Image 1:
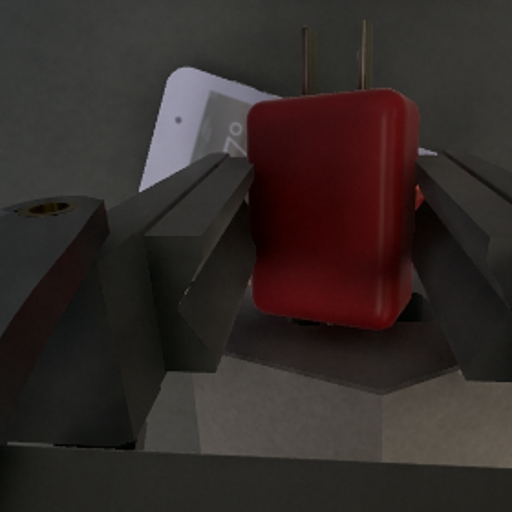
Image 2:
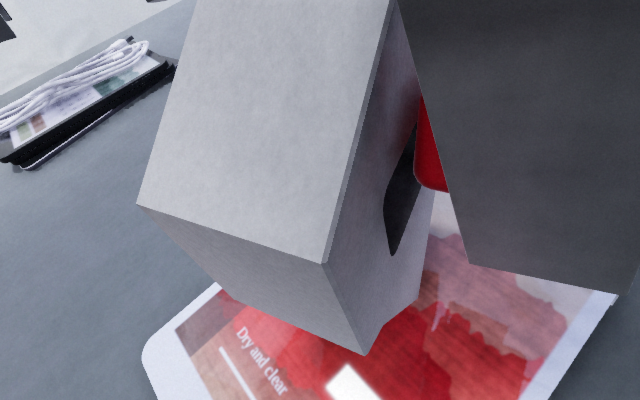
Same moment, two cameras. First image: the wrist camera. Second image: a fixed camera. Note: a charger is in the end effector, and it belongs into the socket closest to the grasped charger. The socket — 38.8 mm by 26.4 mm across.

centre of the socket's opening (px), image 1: (358, 306)
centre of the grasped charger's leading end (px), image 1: (331, 311)
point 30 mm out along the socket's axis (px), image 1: (355, 196)
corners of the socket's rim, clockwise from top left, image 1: (290, 294), (419, 290), (443, 321), (284, 325)
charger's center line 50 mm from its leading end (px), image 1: (330, 94)
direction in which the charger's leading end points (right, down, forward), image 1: [0.03, 0.98, 0.22]
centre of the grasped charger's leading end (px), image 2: (433, 116)
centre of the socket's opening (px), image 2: (411, 176)
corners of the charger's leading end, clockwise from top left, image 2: (416, 82), (455, 60), (444, 138), (406, 184)
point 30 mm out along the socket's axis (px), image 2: (548, 199)
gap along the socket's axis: 3.5 mm
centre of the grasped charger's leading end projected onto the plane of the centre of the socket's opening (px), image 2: (418, 115)
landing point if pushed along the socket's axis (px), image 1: (331, 324)
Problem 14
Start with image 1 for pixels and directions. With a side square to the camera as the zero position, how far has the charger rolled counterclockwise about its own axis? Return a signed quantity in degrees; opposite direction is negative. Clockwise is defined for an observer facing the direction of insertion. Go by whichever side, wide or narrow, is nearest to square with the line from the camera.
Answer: -22
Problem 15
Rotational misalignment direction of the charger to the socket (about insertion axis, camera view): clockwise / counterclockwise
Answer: clockwise
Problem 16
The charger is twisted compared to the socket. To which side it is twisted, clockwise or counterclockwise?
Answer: Clockwise
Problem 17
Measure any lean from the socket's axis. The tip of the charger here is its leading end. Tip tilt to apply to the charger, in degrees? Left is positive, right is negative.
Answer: -2°
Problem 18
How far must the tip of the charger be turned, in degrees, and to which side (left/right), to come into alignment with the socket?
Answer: 2 degrees, right
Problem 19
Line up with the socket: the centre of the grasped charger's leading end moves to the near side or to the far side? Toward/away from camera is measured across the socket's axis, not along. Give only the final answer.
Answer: far side
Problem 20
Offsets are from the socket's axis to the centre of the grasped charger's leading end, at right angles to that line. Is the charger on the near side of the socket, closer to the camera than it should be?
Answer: Yes
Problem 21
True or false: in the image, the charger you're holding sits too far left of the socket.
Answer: True
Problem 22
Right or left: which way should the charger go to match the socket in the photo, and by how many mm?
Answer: Right, 6.9 mm
